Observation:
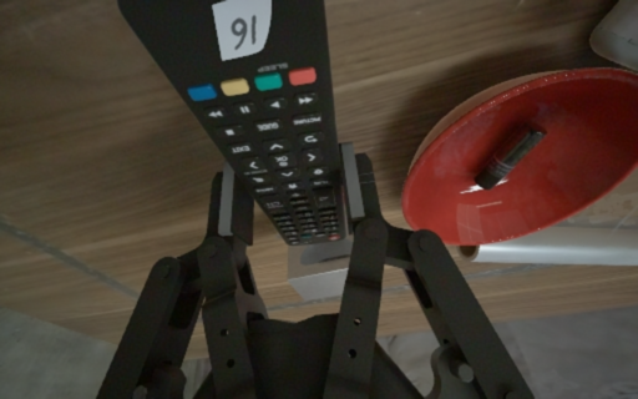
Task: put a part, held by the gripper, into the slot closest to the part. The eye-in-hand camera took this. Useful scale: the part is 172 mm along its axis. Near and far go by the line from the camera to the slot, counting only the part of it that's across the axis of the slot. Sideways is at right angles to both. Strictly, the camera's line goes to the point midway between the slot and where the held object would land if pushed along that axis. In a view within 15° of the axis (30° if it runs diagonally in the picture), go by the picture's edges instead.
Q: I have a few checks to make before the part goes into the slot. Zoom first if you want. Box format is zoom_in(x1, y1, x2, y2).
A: zoom_in(80, 0, 420, 340)
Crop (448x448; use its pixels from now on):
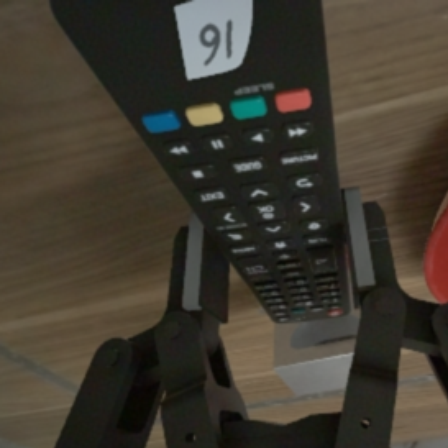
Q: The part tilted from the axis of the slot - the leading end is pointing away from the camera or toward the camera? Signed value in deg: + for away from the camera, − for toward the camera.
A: +15
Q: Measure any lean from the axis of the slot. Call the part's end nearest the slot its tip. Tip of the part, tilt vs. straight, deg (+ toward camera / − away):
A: -15°
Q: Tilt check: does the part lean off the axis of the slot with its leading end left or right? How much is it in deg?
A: Left, 4 degrees
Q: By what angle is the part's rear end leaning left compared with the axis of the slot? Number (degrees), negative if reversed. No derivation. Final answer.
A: -4
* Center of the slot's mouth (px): (326, 329)
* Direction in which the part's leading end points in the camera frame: [0.13, 0.50, 0.86]
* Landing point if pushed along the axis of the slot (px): (322, 330)
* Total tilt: 15 degrees
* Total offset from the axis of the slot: 1.9 mm
